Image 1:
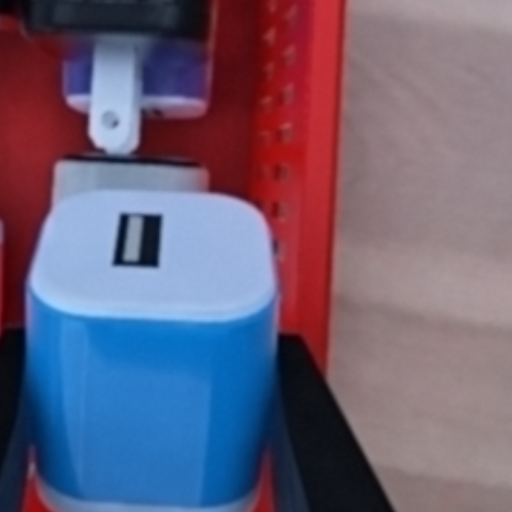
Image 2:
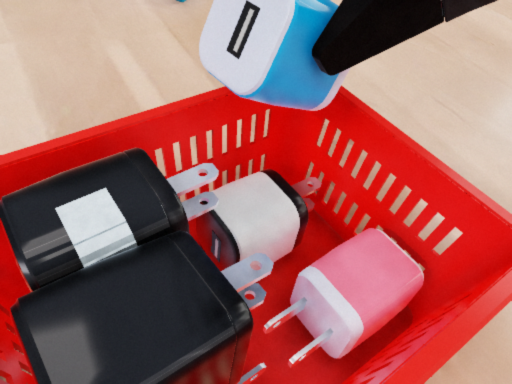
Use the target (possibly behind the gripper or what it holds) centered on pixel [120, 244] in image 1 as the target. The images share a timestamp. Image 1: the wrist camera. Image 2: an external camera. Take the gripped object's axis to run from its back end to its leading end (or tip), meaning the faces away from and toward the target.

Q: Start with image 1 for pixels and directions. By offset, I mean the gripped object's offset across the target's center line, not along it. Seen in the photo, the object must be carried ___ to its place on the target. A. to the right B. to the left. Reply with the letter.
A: B

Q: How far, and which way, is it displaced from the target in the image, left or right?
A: 10.2 mm right

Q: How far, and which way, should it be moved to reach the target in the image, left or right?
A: 10.2 mm left

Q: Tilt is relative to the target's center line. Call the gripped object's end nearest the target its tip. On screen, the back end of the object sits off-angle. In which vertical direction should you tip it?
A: Up

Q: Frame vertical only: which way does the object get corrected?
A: Toward the top

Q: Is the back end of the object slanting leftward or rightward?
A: It slants rightward.

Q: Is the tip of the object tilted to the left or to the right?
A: The tip is tilted to the left.
